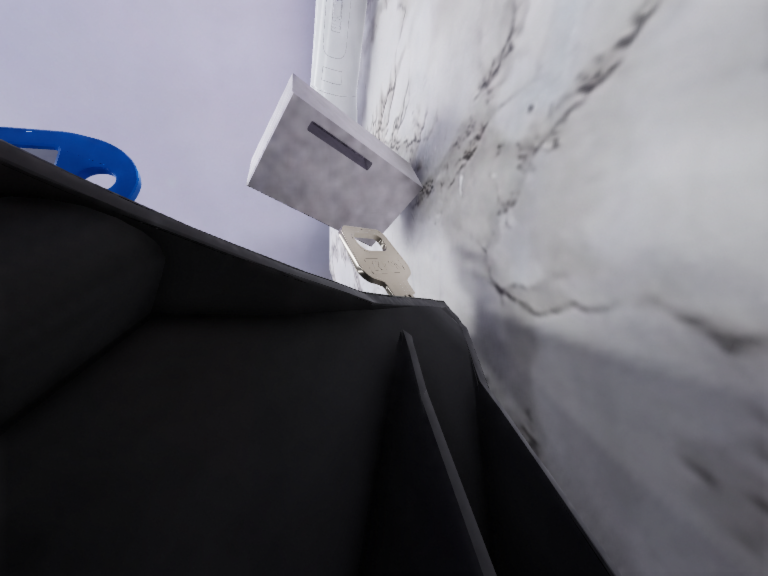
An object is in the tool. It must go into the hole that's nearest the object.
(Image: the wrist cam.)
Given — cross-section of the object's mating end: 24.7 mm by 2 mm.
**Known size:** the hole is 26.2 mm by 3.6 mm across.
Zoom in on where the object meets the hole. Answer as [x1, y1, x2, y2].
[240, 60, 510, 330]
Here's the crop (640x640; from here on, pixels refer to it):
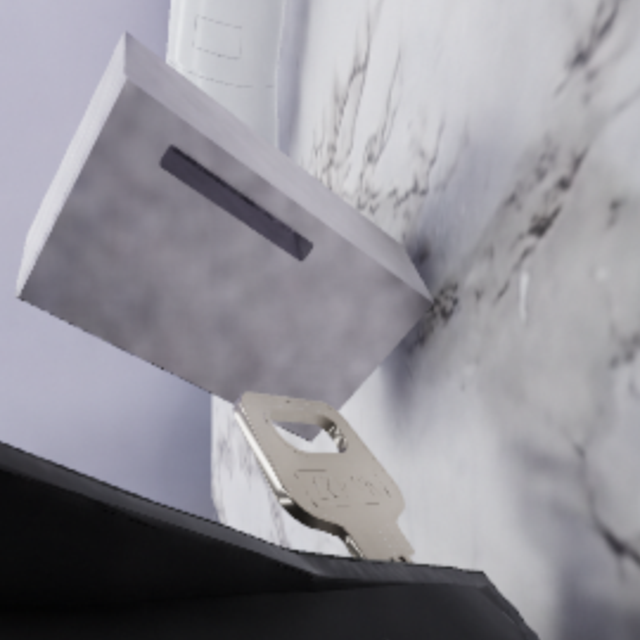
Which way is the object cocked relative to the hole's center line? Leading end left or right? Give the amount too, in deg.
left, 17.9°
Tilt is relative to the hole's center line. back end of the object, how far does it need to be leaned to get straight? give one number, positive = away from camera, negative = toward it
-24.1°
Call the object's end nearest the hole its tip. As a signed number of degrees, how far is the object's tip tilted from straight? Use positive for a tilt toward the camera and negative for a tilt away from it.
+24.1°
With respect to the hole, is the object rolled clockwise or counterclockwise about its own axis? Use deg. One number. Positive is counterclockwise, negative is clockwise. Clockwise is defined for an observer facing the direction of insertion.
-1.3
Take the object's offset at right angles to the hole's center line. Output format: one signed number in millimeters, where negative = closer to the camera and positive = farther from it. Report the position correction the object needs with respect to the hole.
-12.0
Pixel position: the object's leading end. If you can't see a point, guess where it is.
(283, 400)
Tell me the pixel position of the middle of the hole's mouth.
(241, 207)
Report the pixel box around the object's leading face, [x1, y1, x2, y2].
[225, 388, 332, 411]
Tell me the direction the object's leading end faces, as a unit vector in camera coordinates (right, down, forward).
[-0.52, -0.81, 0.26]
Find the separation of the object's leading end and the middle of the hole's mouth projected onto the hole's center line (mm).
33.4 mm
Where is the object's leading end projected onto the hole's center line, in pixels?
(270, 321)
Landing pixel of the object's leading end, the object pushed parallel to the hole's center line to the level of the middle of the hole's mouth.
(254, 280)
